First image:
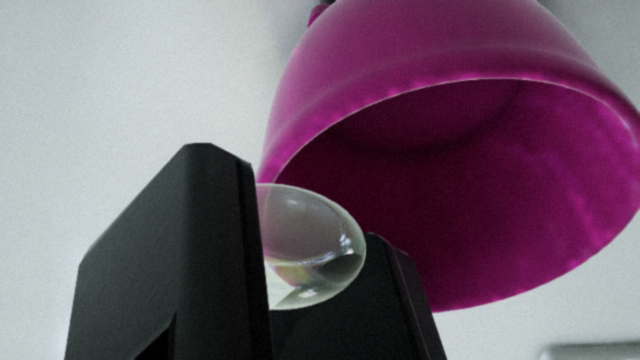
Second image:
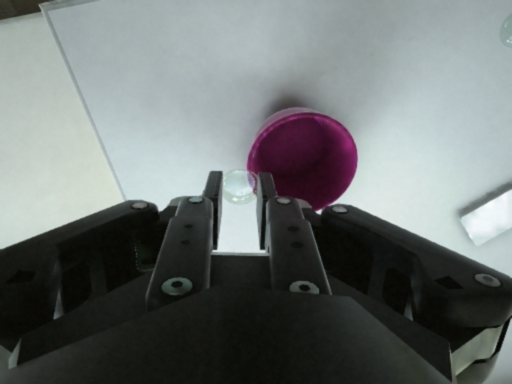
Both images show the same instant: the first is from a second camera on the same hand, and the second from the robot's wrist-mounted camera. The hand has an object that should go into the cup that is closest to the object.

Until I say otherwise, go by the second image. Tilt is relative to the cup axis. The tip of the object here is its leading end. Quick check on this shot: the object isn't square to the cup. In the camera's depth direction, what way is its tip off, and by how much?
Toward the camera, 4°

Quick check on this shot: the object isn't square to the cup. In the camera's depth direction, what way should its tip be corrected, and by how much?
Away from the camera, 4°

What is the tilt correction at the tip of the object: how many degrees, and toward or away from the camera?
4° away from the camera

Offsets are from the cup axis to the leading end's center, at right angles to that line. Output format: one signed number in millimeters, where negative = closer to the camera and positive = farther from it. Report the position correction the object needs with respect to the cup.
10.3

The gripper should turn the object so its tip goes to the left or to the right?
So the tip goes to the left.

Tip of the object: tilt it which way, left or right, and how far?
5° to the left

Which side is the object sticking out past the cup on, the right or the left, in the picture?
left

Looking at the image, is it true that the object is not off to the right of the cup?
Yes
